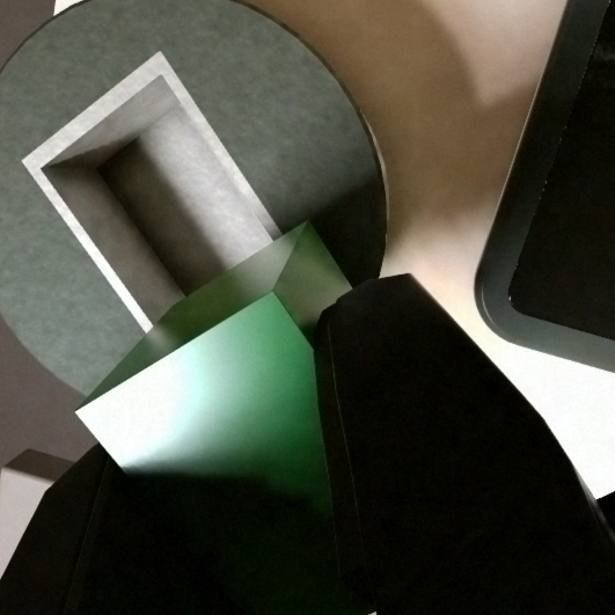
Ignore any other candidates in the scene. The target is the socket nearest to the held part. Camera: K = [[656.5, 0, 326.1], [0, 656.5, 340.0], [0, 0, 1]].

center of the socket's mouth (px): (168, 222)
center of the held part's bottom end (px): (306, 363)
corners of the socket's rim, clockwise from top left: (40, 168), (161, 73), (297, 277), (175, 356)
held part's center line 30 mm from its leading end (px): (282, 463)
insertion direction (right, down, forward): [0.10, -0.25, 0.96]
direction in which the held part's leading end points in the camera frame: [0.07, -0.36, 0.93]
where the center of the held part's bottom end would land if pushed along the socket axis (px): (315, 345)
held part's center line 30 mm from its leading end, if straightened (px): (273, 437)
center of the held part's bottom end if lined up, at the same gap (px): (143, 228)
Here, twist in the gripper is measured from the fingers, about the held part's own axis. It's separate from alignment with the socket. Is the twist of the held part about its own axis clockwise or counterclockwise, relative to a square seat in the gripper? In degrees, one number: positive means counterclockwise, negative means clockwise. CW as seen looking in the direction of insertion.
-1
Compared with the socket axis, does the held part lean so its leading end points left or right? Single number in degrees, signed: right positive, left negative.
-2
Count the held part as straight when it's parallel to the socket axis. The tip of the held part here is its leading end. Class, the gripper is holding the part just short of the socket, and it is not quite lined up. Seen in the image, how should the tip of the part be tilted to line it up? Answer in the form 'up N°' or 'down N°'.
down 6°
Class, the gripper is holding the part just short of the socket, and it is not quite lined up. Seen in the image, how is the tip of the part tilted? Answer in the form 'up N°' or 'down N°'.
up 6°
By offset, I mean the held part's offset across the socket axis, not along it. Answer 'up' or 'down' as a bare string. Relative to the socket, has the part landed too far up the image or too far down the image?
down
